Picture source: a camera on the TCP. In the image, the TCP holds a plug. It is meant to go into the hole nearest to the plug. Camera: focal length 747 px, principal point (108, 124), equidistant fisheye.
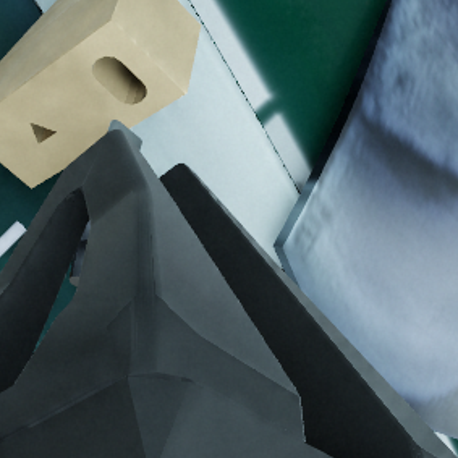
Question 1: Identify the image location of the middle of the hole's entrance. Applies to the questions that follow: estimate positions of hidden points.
(119, 80)
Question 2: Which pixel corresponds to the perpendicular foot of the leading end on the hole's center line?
(108, 112)
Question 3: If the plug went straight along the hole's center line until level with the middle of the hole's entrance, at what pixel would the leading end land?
(135, 100)
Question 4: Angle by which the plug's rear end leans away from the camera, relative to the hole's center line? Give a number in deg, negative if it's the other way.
9
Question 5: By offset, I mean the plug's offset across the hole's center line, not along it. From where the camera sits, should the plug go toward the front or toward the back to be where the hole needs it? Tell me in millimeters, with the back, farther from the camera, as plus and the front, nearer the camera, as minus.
-3.7 mm
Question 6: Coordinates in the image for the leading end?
(126, 132)
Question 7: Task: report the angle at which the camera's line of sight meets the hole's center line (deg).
39
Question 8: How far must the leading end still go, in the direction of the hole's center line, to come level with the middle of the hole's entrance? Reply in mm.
10.1 mm
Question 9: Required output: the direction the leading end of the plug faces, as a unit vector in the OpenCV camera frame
[0.24, -0.73, 0.64]
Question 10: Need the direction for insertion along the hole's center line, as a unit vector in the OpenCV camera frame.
[0.21, -0.64, 0.74]
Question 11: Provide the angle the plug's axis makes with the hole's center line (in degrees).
9
